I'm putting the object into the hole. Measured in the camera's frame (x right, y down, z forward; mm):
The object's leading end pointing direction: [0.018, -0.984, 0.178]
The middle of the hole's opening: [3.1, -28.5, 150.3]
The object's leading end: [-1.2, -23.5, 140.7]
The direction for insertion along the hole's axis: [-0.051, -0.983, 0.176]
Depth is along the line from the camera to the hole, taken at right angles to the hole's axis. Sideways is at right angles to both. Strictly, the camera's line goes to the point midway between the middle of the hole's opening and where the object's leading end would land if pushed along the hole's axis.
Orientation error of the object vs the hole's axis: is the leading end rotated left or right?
right

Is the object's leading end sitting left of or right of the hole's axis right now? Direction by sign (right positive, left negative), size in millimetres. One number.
-4.4

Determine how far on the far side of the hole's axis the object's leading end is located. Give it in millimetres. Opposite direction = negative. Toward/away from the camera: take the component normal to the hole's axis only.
-8.6
